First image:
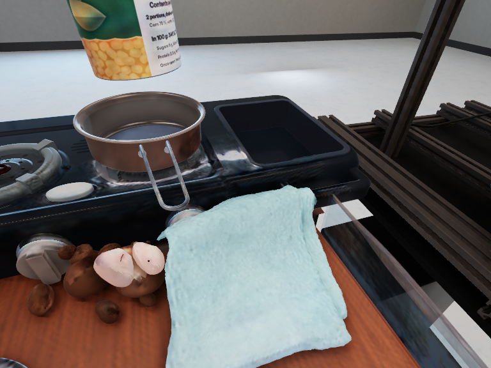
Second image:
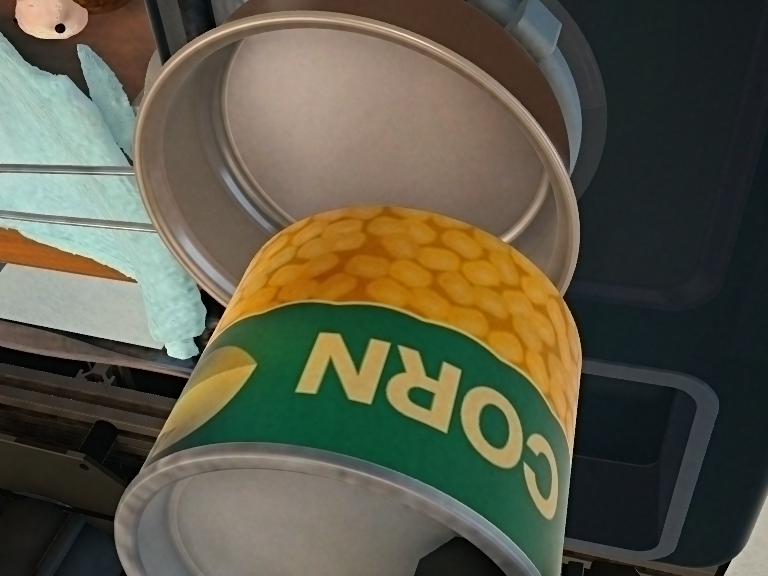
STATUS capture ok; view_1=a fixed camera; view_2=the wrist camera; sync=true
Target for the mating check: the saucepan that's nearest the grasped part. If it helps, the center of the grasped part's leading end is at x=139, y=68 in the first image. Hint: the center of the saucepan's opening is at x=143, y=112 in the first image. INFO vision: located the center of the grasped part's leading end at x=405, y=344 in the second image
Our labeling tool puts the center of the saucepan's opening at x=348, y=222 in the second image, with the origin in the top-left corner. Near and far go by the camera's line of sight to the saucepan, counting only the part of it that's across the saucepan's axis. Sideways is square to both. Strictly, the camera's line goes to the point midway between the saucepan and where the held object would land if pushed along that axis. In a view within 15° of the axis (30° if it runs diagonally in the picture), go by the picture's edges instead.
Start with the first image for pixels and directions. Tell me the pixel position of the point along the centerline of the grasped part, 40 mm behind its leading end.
x=123, y=7
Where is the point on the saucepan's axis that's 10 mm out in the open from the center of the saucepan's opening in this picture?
x=141, y=100
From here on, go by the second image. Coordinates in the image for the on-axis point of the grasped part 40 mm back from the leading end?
x=352, y=518
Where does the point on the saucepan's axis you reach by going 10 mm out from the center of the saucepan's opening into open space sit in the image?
x=334, y=253
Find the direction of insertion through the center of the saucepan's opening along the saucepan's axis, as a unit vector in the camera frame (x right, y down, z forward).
[0.26, -0.69, 0.67]
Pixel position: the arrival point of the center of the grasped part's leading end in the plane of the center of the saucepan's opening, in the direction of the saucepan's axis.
x=437, y=246
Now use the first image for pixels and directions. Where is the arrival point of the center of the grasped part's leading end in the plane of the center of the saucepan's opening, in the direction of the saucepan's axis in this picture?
x=146, y=103
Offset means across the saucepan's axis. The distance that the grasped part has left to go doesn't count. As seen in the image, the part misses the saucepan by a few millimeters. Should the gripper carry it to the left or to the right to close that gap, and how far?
To the left, 3.7 mm
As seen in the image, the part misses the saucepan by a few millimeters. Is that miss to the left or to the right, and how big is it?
To the right, 3.7 mm
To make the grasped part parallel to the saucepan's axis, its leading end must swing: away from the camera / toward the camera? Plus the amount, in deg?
away, 2°
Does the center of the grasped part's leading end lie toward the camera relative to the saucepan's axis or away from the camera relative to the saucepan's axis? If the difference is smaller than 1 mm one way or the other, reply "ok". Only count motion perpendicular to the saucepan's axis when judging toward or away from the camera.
away
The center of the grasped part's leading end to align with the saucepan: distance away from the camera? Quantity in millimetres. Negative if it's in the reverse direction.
-19.3
